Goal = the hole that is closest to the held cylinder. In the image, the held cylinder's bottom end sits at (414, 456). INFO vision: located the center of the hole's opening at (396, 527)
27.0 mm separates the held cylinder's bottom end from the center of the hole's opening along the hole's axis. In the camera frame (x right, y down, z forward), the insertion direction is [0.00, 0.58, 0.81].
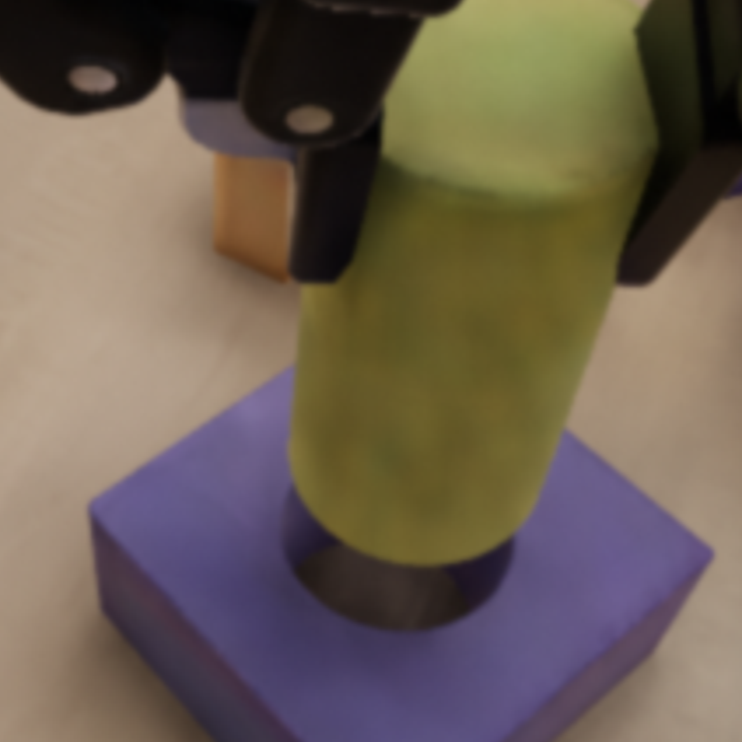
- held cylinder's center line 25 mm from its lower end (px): (437, 355)
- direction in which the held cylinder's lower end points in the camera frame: [0.01, 0.57, 0.82]
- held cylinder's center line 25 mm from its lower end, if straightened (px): (438, 352)
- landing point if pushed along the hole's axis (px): (394, 547)
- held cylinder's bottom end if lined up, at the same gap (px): (416, 435)
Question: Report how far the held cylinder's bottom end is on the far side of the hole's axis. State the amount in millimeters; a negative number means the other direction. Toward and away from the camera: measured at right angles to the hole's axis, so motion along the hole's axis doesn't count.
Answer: -4.0
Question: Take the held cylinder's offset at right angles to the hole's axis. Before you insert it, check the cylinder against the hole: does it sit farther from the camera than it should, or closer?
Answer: Closer
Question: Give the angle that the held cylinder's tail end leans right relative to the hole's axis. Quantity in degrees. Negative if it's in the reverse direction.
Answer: 0.0
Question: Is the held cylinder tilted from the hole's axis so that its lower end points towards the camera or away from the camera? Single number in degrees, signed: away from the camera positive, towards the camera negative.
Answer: 1.2
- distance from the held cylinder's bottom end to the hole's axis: 4.0 mm
